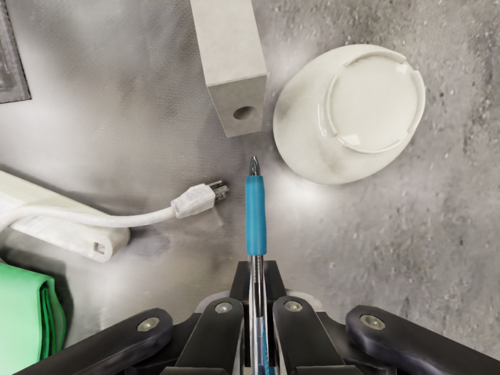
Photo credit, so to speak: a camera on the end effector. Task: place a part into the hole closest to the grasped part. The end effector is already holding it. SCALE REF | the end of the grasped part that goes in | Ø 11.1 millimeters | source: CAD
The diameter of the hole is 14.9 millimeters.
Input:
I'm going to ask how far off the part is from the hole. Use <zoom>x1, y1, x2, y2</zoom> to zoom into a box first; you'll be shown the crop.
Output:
<zoom>180, 70, 380, 270</zoom>
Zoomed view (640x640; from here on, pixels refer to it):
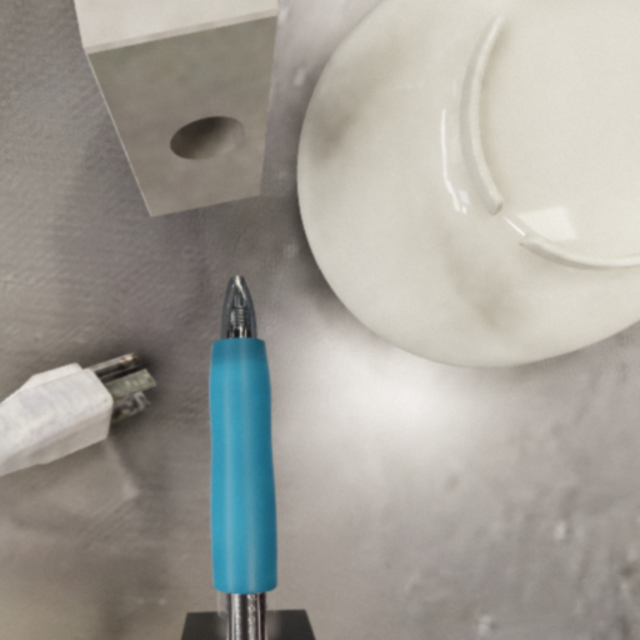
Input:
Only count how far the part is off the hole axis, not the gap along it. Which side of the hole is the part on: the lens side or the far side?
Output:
the lens side
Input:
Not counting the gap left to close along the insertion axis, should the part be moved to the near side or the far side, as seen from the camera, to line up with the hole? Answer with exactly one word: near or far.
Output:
far
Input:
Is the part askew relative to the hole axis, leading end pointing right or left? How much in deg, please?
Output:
10° right
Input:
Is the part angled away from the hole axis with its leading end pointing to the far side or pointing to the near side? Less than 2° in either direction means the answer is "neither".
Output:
Far side
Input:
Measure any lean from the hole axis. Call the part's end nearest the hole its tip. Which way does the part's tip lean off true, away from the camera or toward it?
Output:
Away
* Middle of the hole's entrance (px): (208, 139)
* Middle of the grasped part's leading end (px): (236, 278)
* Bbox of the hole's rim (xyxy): [170, 116, 245, 159]
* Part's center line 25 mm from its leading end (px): (241, 413)
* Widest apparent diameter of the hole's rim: 77 px
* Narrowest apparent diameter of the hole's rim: 40 px
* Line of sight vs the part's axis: 71°
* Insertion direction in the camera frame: [-0.20, -0.98, 0.10]
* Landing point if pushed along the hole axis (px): (206, 131)
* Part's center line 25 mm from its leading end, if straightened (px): (264, 411)
